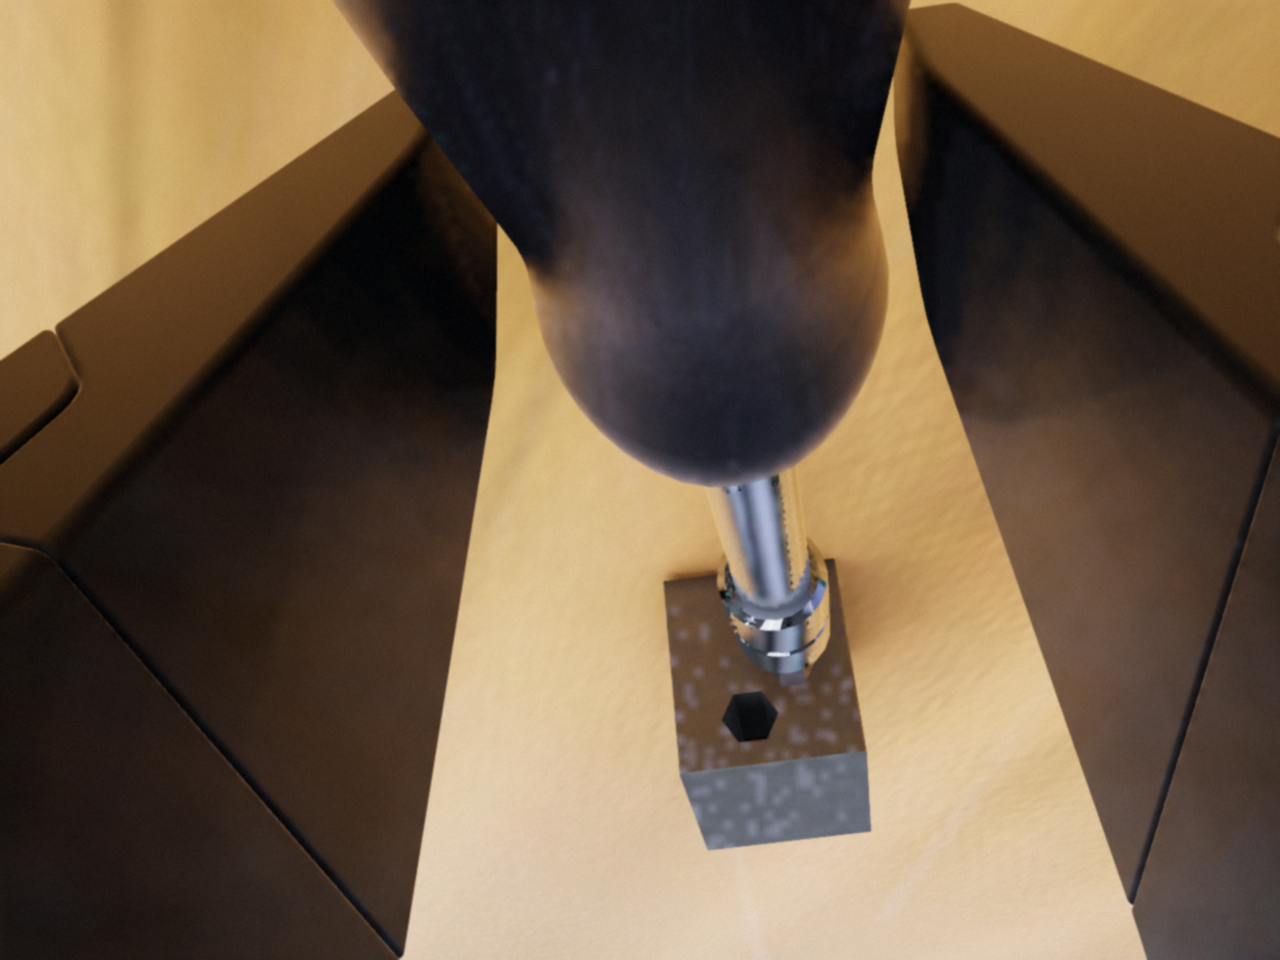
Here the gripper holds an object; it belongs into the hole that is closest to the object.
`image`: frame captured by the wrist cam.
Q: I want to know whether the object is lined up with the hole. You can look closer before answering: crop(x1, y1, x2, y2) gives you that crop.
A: crop(670, 540, 960, 830)
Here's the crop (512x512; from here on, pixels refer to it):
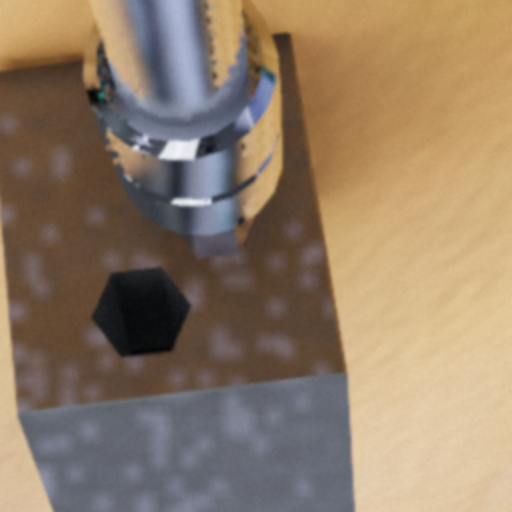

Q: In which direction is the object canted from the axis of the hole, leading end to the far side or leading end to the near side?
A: Far side

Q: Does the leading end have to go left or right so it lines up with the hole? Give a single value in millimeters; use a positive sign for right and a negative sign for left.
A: -7.7

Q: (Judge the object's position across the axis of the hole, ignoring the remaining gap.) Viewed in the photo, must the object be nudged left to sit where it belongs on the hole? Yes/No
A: Yes
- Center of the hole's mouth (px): (141, 311)
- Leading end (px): (214, 223)
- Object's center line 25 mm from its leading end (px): (197, 146)
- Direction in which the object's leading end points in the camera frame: [0.15, 0.36, 0.92]

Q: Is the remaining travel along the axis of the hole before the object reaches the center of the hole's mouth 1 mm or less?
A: No
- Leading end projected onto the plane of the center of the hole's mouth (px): (225, 299)
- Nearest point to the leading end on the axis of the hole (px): (123, 236)
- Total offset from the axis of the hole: 7.8 mm
